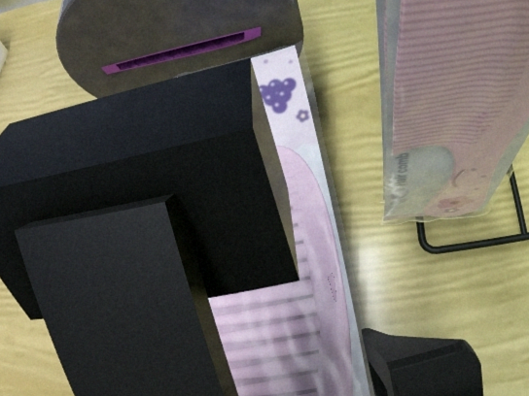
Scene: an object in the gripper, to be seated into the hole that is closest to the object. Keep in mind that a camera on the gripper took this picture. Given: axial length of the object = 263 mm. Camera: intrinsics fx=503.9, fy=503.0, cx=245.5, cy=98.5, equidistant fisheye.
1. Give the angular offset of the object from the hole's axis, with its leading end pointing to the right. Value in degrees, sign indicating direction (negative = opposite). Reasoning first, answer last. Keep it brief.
Leading end at (235,58)
50 mm back along its center line: (252,155)
If it were straight, that would be at (245,154)
The difference has a component of 7.3 px to the right
At about 2.4 px/mm, that's 7.3 / 2.4 = 3.0 mm
Its tail end leans asin(3.0 / 50) = 3° that way, so its leading end points to the left
Final answer: -3

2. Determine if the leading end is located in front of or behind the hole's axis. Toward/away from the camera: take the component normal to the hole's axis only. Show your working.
Leading end at (235,58), hole at (180,52)
Gap along the axis ≈ 10.1 mm
Pushed straight in, it lands at (233,42)
Its miss has a component of 7.1 px toward the viewer
Scale that way ≈ 1.31 px/mm
Offset = 7.1 / 1.31 = 5.4 mm
Final answer: In front

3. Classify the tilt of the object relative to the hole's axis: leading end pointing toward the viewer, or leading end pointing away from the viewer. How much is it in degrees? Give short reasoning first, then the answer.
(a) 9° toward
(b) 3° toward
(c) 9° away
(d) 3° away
If it were straight, the object would be seen about 52° from end-on
It's seen about 55° from end-on
Its tail end leans 55 - 52 = 3° away from the viewer, so its leading end points toward the viewer
Final answer: b
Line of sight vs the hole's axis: 51°
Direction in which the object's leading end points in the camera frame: [-0.15, -0.85, 0.50]
